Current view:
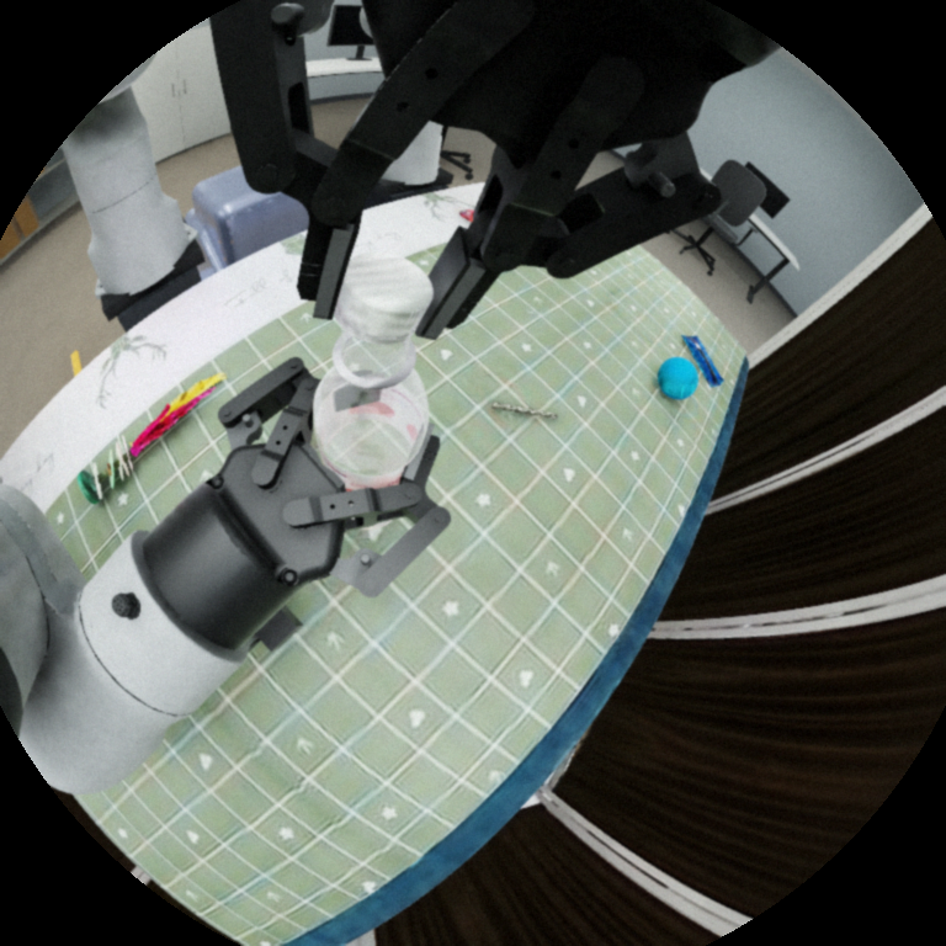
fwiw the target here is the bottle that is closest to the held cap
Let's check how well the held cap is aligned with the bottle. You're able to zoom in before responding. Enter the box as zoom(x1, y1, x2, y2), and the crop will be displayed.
zoom(290, 250, 490, 450)
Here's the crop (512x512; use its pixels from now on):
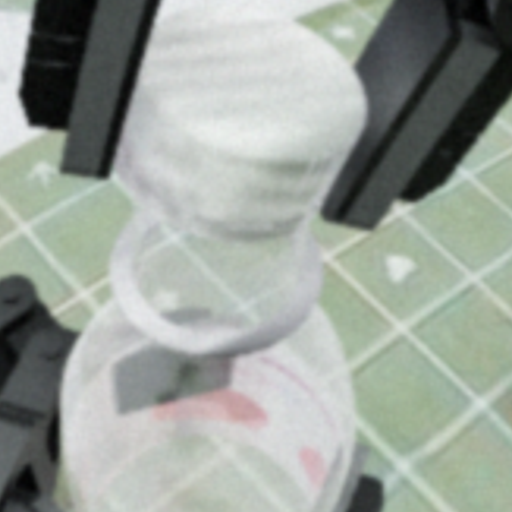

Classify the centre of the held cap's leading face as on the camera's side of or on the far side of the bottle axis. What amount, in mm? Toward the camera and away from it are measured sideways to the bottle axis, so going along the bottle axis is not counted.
Far side, 2.9 mm

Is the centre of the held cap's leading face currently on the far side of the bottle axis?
Yes

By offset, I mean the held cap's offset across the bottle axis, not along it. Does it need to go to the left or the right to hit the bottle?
right

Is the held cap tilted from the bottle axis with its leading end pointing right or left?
Left

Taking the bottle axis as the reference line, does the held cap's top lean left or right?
Right

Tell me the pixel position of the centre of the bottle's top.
(217, 263)

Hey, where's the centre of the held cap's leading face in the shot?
(221, 158)

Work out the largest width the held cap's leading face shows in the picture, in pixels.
221 px

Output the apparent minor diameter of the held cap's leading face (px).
151 px

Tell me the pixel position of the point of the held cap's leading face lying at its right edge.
(326, 182)

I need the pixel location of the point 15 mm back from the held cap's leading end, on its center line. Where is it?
(255, 78)

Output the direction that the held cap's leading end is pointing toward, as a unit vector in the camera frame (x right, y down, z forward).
[-0.47, 0.36, 0.81]

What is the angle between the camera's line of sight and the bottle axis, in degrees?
39°

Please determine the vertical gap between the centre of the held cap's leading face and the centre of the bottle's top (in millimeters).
19.8 mm

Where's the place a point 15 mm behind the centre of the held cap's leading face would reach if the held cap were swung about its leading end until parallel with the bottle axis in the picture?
(230, 76)

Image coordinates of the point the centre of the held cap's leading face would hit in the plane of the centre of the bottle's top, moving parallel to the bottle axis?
(213, 248)

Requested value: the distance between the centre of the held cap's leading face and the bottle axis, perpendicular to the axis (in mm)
3.0 mm
